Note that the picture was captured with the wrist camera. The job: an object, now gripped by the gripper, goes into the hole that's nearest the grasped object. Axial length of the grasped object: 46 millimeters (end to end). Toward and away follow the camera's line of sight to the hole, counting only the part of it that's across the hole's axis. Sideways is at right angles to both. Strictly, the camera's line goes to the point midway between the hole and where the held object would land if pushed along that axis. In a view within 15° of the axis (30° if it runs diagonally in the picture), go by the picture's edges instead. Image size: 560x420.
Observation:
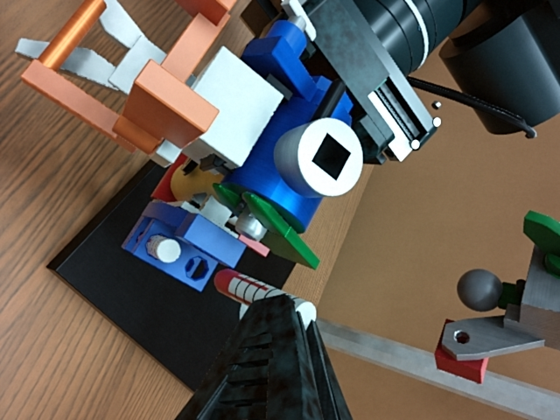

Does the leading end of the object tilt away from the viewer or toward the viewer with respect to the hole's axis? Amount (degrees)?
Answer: toward, 11.6°
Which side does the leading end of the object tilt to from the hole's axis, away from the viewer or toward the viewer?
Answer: toward
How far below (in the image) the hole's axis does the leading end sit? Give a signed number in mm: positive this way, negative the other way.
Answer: -0.2
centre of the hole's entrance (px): (196, 268)
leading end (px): (221, 279)
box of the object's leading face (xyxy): [212, 268, 230, 289]
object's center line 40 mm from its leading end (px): (291, 311)
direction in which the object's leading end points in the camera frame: [-0.63, -0.11, 0.77]
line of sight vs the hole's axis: 19.6°
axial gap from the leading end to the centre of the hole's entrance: 34.7 mm
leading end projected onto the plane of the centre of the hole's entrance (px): (193, 266)
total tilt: 11.6°
